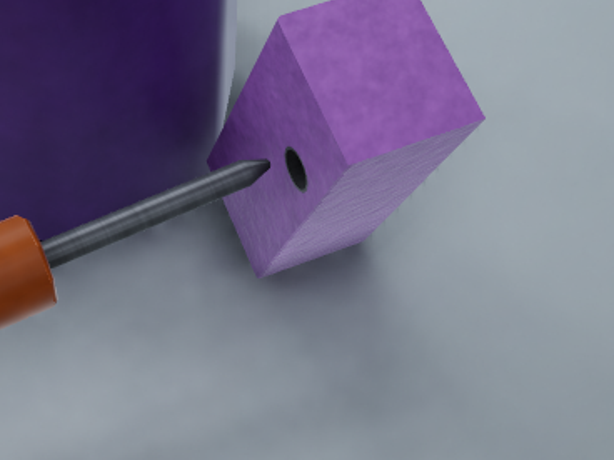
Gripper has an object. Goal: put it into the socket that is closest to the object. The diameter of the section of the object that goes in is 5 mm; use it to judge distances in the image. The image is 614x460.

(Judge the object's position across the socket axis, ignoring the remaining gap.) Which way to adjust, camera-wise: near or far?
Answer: Near.
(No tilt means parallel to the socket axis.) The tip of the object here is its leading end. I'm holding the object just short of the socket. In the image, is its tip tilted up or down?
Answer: Up
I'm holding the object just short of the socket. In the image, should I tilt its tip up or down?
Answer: Down
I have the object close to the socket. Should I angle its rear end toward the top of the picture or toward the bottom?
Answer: Top
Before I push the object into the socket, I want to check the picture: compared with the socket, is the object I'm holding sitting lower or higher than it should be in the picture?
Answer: higher
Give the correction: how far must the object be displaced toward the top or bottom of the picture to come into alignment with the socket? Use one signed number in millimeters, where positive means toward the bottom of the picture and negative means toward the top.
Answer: +2.6 mm
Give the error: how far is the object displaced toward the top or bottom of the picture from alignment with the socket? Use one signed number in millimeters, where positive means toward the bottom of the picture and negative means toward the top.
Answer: -2.6 mm
